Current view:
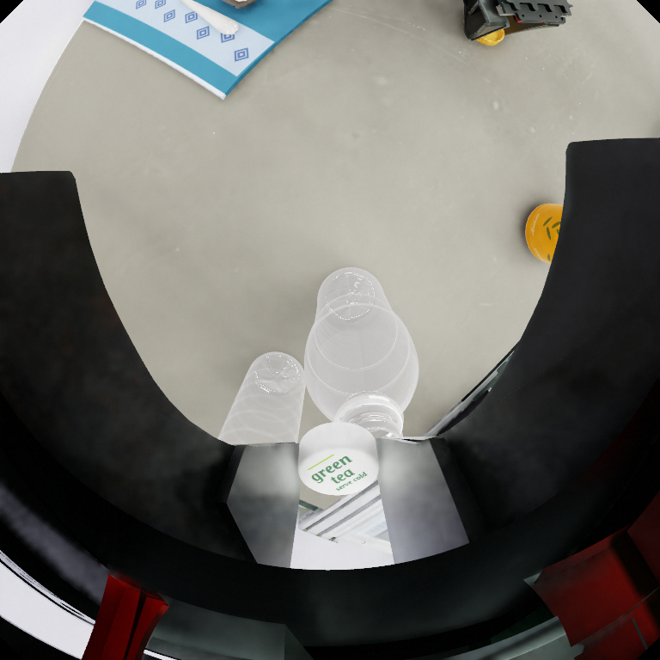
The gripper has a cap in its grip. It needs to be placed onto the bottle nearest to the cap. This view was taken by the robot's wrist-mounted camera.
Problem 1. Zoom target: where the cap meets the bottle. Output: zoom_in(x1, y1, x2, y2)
zoom_in(230, 340, 430, 540)
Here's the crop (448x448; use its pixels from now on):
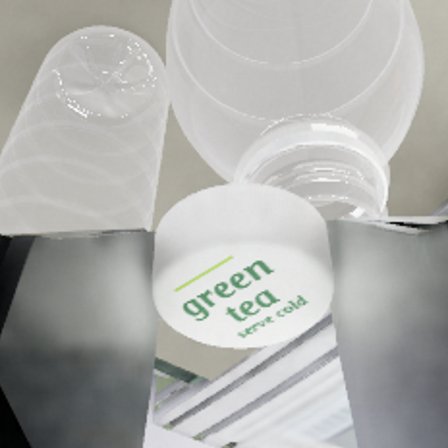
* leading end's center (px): (241, 246)
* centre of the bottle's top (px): (319, 243)
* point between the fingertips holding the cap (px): (239, 214)
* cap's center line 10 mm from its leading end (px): (243, 289)
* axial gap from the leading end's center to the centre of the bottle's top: 5.1 mm
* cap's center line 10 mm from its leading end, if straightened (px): (241, 288)
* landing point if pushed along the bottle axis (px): (241, 226)
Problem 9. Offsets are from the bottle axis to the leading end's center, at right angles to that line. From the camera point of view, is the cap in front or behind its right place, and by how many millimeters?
In front, 6.2 mm
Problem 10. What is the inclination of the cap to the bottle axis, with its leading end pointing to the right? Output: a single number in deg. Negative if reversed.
-1
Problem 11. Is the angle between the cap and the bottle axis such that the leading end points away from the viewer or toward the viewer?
toward
